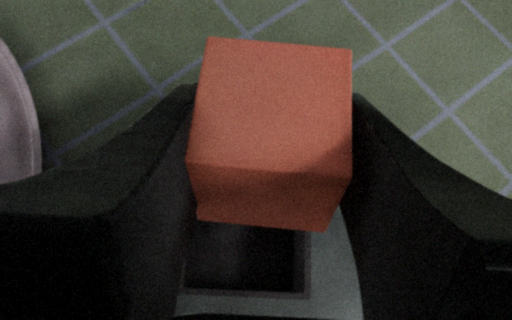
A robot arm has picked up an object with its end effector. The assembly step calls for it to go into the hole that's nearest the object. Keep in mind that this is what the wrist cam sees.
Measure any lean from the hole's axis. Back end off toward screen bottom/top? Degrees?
Toward screen top, 9°

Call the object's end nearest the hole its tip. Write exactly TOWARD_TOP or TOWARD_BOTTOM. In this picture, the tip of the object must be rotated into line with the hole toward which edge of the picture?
TOWARD_TOP

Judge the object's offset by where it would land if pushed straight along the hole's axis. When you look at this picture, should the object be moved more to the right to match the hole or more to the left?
left

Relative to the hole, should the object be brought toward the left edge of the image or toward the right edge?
It should be brought toward the left edge.

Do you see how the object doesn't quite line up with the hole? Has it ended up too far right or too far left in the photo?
It's ended up too far right.

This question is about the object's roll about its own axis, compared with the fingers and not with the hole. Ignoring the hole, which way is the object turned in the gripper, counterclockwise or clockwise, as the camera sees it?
It's turned clockwise in the gripper.

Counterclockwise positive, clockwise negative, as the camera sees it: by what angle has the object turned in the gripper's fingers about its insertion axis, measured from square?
-2°

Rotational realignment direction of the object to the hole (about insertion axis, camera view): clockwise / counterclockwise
counterclockwise

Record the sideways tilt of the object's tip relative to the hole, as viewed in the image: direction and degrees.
Right, 3°

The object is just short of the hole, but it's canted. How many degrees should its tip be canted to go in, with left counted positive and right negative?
+3°

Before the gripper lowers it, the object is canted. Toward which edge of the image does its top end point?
Left

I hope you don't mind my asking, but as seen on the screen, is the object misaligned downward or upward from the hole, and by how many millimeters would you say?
Upward, 15.5 mm

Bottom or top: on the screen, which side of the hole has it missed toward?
top

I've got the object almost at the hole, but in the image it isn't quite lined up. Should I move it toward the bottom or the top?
bottom
